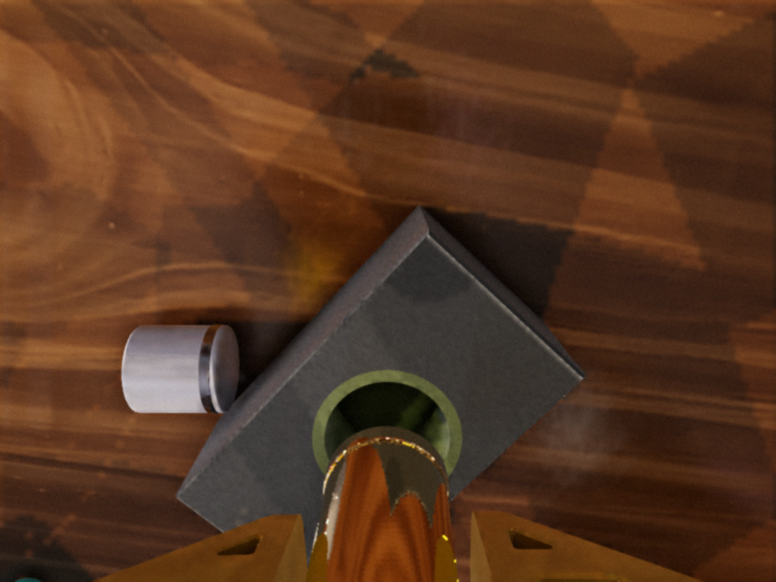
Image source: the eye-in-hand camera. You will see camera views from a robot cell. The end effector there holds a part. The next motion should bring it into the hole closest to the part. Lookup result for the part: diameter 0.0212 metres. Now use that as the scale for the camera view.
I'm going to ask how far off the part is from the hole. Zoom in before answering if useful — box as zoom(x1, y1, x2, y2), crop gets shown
zoom(220, 212, 590, 582)
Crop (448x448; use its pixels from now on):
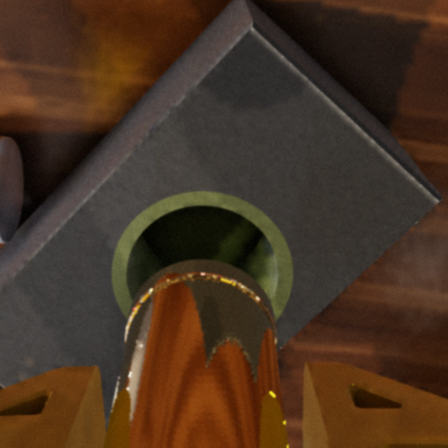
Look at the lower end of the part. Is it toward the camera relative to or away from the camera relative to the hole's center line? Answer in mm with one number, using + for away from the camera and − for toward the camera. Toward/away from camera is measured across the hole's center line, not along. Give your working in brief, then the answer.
Leading end at [201, 326], hole at [202, 276]
Gap along the axis ≈ 21.1 mm
Pushed straight in, it lands at [201, 257]
Its miss has a component of 18.6 px toward the camera
Scale that way ≈ 5.28 px/mm
Offset = 18.6 / 5.28 = 3.5 mm
Final answer: -3.5
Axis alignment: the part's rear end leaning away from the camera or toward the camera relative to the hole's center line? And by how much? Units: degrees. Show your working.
Leading end at [201, 326]
20 mm back along its center line: [198, 419]
If it were straight, that would be at [201, 421]
The difference has a component of 1.6 px toward the camera
At about 7.23 px/mm, that's 1.6 / 7.23 = 0.2 mm
Its rear end leans asin(0.2 / 20) = 1° that way, so its leading end points away from the camera
Final answer: toward, 1 deg
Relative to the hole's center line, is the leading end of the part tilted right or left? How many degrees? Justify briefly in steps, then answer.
Leading end at [201, 326]
20 mm back along its center line: [198, 419]
If it were straight, that would be at [201, 421]
The difference has a component of 2.9 px left
At about 8.47 px/mm, that's 2.9 / 8.47 = 0.3 mm
Its rear end leans asin(0.3 / 20) = 1° that way, so its leading end points right
Final answer: right, 1 deg
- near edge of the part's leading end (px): [201, 259]
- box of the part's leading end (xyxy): [128, 259, 274, 390]
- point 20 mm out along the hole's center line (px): [202, 343]
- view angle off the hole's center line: 29 deg
